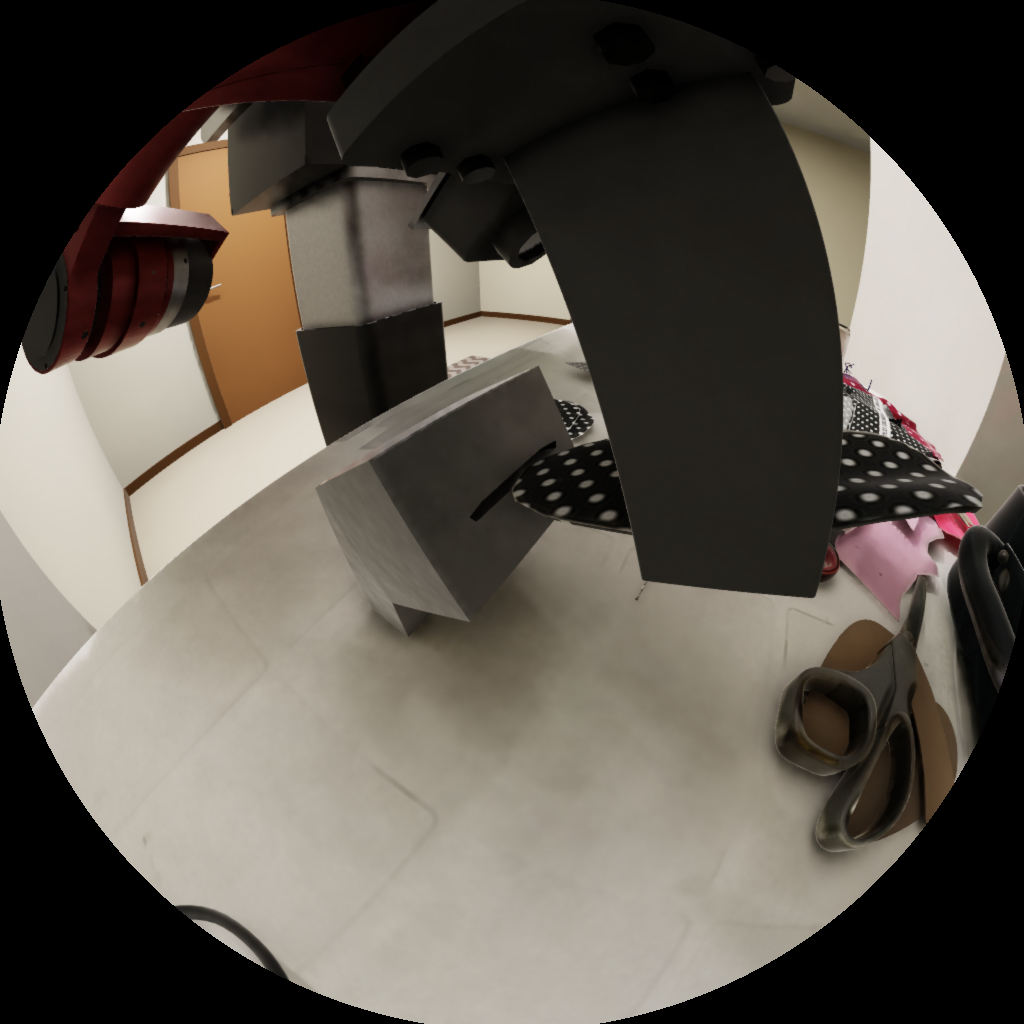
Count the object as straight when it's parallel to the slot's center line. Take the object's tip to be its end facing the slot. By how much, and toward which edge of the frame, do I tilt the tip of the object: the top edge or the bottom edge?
6° toward the bottom edge
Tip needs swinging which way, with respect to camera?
Away from the camera.
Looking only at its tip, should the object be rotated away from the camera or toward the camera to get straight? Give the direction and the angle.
Away from the camera, 2°
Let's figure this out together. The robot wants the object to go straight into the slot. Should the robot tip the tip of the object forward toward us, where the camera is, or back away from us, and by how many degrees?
Back away from us, 2 degrees.
